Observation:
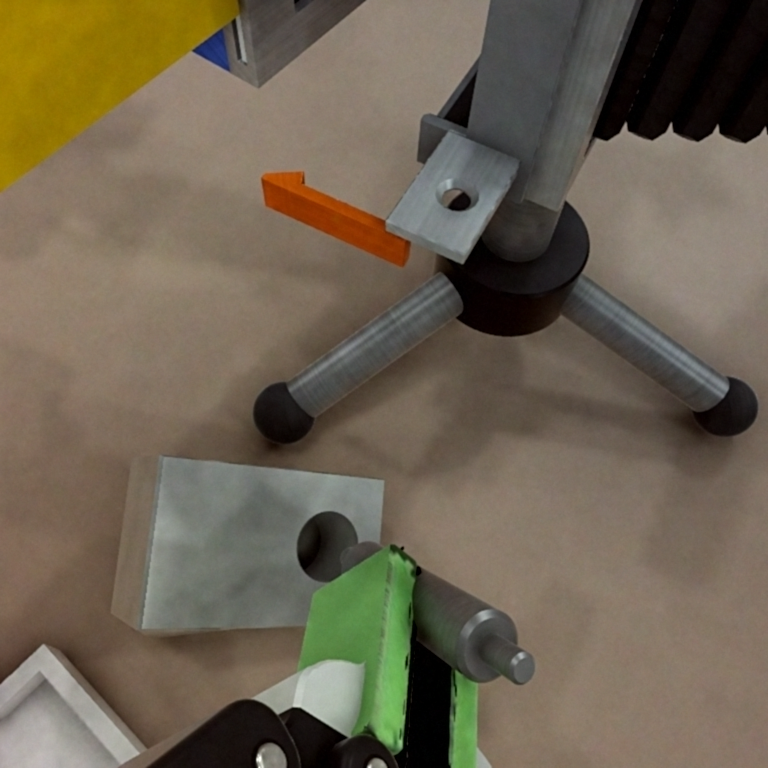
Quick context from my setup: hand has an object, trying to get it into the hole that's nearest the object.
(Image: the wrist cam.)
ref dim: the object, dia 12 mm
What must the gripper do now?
Tilt the object's tail end 10° toward the top of the picture and 6° further from the camera, pivoting on its leading end. Move the object 2.2 mm further from the camera. Then push it straight in.
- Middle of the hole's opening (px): [328, 546]
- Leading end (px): [349, 556]
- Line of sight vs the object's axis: 27°
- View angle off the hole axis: 29°
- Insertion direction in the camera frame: [-0.54, 0.11, 0.83]
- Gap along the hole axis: 14.9 mm
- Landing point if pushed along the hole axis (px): [319, 551]
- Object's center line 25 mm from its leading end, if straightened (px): [409, 567]
